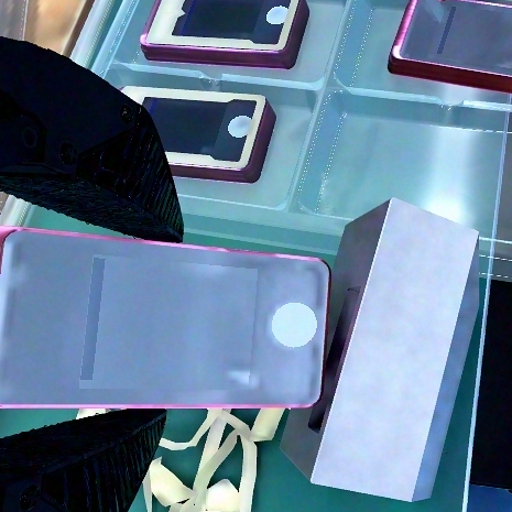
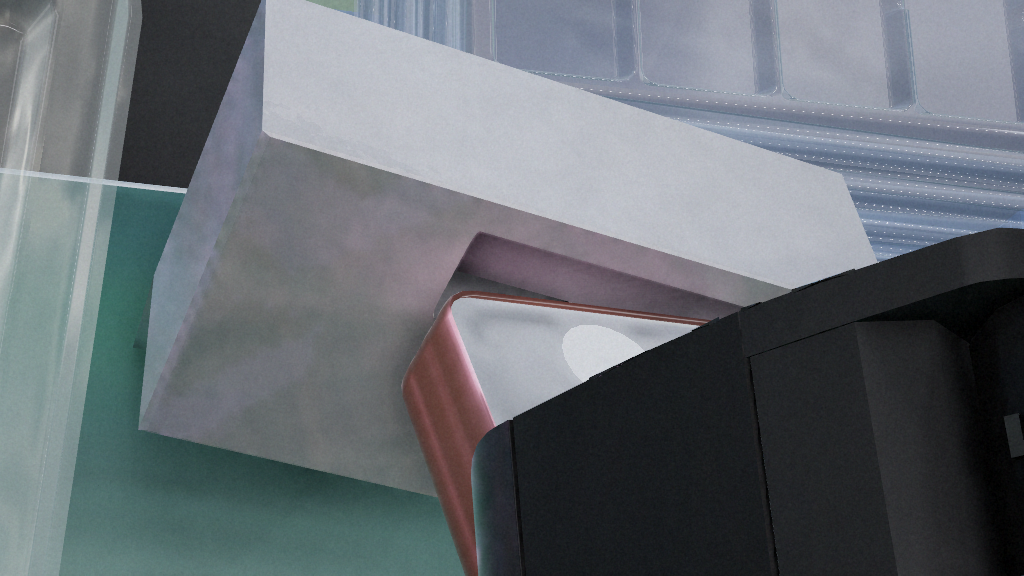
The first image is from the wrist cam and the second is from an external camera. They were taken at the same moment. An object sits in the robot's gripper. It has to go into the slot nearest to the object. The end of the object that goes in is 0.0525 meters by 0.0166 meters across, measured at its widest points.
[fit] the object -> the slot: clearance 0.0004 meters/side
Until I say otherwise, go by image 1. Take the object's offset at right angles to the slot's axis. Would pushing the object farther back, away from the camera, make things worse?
Yes
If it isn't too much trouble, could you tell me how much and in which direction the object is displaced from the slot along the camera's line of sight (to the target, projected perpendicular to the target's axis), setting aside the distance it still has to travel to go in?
2.1 mm away from the camera
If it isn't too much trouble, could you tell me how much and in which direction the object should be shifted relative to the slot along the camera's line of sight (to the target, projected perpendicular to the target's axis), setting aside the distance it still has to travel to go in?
2.1 mm toward the camera
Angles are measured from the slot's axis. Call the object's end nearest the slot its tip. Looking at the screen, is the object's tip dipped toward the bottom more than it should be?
No
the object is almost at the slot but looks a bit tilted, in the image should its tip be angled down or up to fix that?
its tip should be angled down.
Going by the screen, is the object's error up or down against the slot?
The error is up on the screen.
